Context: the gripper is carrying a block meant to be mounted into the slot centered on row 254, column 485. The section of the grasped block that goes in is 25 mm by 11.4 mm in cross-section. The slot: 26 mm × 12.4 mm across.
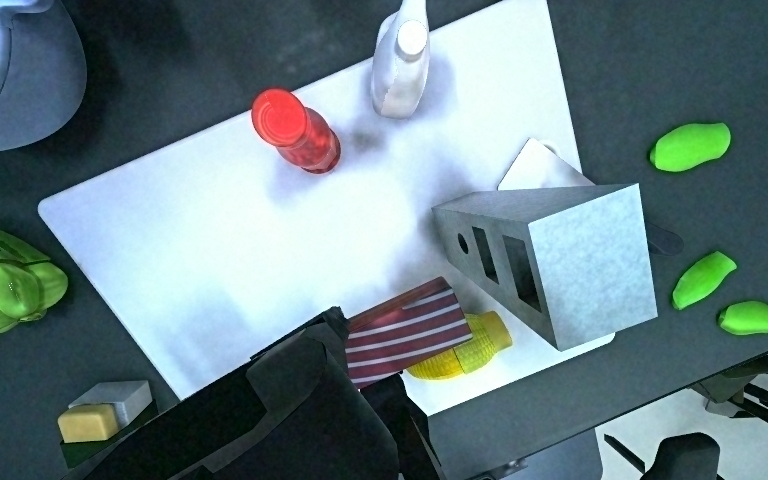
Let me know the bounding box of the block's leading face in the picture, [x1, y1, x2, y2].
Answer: [442, 274, 475, 338]

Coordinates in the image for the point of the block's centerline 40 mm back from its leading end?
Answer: [369, 346]

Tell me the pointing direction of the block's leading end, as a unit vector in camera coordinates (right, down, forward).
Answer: [0.90, -0.43, -0.05]

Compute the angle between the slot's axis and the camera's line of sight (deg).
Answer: 70°

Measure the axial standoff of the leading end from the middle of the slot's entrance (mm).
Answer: 21.1 mm

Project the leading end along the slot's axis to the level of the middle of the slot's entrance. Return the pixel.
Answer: [507, 287]

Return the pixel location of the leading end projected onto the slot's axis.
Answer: [440, 271]

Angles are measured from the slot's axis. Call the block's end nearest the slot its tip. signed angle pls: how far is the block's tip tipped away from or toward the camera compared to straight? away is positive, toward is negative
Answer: -4°

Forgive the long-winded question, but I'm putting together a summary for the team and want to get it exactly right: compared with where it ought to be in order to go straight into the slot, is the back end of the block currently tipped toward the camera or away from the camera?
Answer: Away

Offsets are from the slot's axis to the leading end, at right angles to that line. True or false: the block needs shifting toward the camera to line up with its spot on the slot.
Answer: False

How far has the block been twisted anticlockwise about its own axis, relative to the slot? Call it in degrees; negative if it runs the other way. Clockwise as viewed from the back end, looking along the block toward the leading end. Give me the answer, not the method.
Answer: -1

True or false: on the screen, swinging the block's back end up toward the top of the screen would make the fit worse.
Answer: False

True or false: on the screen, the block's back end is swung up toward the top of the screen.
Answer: False

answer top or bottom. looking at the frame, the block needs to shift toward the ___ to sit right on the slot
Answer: top

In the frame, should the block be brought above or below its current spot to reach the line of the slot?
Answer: Above

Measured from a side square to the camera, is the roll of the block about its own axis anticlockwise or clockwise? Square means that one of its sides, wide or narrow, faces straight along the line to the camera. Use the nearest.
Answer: clockwise
